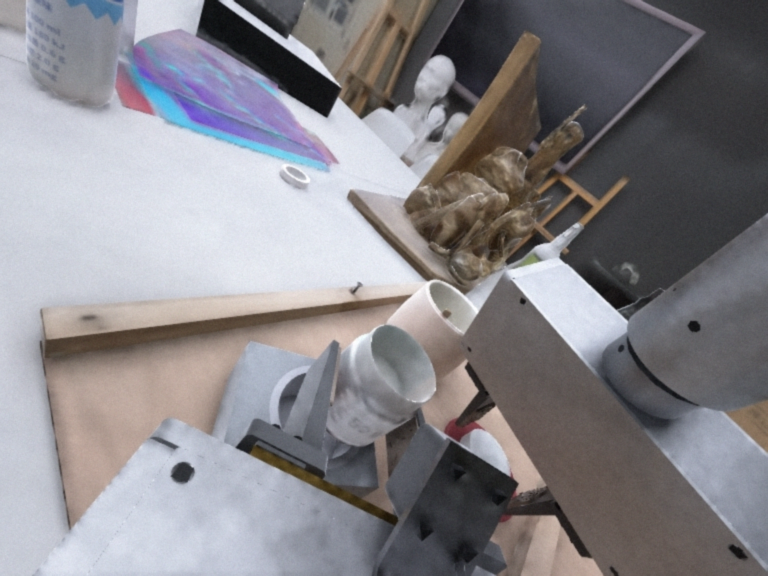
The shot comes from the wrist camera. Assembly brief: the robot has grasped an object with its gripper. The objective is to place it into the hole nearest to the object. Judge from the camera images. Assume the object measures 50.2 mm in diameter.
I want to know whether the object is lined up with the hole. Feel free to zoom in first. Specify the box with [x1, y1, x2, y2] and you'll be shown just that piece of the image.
[240, 280, 450, 490]
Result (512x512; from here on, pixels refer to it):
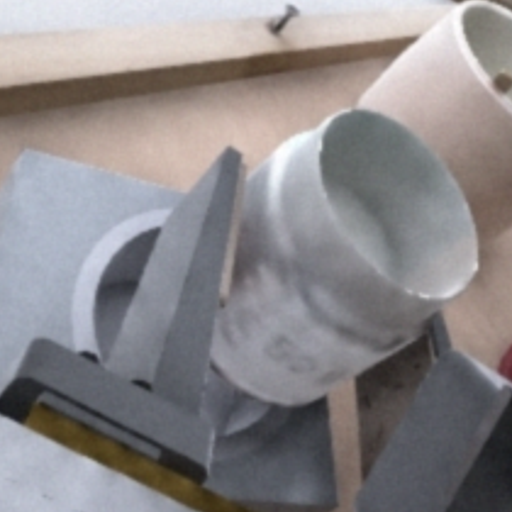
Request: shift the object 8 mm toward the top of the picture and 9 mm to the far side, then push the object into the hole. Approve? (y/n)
No. That move goes the wrong way. Tilt the object's back end 4° toward the top of the picture, pivoting on its leading end. Move the object 8 mm toward the top of the picture and 9 mm to the near side. Then guide it straight in.
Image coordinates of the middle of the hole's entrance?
(199, 320)
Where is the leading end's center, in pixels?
(267, 299)
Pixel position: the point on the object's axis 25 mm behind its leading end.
(328, 252)
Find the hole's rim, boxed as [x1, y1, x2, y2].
[93, 225, 291, 436]
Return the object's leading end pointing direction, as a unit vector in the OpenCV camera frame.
[-0.62, 0.61, 0.49]
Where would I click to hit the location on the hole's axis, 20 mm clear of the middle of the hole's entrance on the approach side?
(239, 280)
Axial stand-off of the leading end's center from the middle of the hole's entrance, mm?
13 mm
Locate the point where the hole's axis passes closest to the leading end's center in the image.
(224, 295)
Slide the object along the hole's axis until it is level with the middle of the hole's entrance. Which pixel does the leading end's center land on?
(241, 323)
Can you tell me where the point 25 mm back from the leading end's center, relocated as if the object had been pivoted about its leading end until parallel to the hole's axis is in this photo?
(322, 246)
